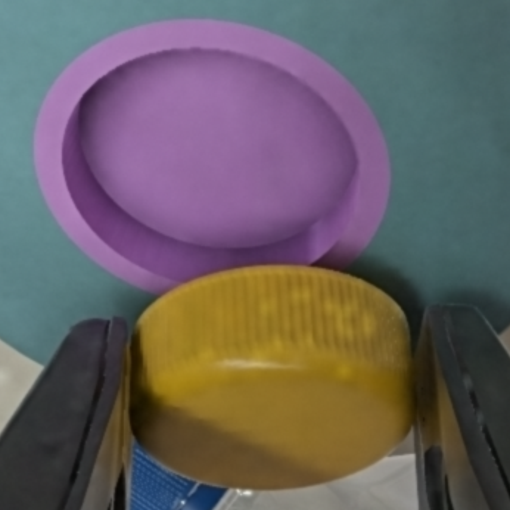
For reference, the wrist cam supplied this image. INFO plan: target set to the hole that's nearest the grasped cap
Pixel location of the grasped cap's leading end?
(270, 348)
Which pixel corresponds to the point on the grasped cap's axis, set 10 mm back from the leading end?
(273, 427)
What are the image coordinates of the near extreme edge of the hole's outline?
(224, 50)
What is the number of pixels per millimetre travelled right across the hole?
9.8
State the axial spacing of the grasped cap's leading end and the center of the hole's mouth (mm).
6.3 mm
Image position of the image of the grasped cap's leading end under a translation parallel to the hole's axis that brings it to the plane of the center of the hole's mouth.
(275, 308)
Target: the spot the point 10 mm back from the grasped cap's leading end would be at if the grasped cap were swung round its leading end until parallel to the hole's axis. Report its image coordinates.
(261, 418)
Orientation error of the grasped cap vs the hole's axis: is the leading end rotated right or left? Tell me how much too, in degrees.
left, 8 degrees
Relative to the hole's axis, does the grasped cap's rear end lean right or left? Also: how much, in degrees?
right, 8 degrees
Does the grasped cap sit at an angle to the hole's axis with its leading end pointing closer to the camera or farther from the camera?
closer
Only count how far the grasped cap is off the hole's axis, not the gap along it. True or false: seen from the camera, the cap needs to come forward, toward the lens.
True
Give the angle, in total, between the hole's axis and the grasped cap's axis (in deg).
12 degrees
